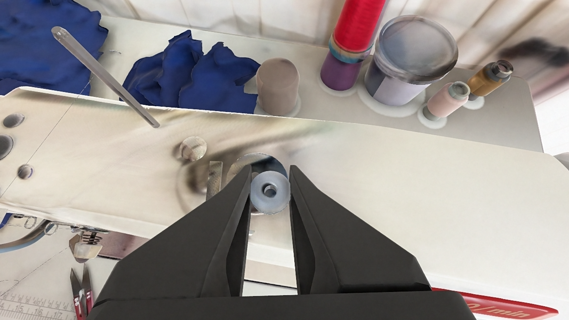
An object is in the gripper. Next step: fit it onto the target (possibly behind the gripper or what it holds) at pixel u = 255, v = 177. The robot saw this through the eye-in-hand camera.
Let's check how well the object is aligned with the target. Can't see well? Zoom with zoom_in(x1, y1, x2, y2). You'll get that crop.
zoom_in(220, 140, 320, 240)
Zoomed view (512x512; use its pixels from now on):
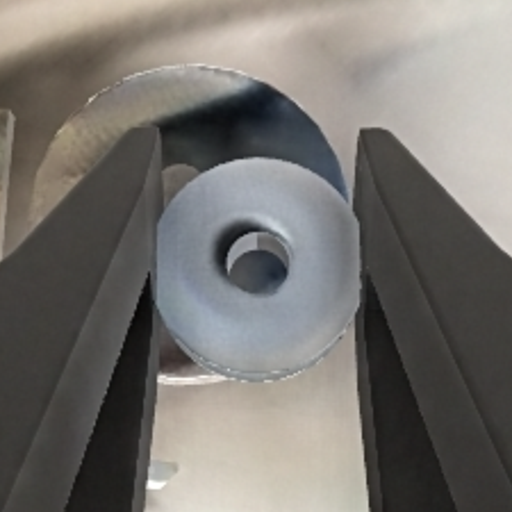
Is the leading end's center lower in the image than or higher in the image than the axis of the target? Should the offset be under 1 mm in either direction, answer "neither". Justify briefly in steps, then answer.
Leading end at (258, 278), target at (179, 189)
Gap along the axis ≈ 1.6 mm
Pushed straight on, it lands at (258, 281)
Its miss has a component of 91.0 px down in the image
Scale that way ≈ 9.37 px/mm
Offset = 91.0 / 9.37 = 9.7 mm
=> Lower
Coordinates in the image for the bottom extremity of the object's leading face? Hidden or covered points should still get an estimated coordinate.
(256, 382)
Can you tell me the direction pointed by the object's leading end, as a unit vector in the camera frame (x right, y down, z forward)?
[-0.06, 0.32, 0.95]
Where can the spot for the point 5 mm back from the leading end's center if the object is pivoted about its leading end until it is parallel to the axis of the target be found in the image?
(257, 269)
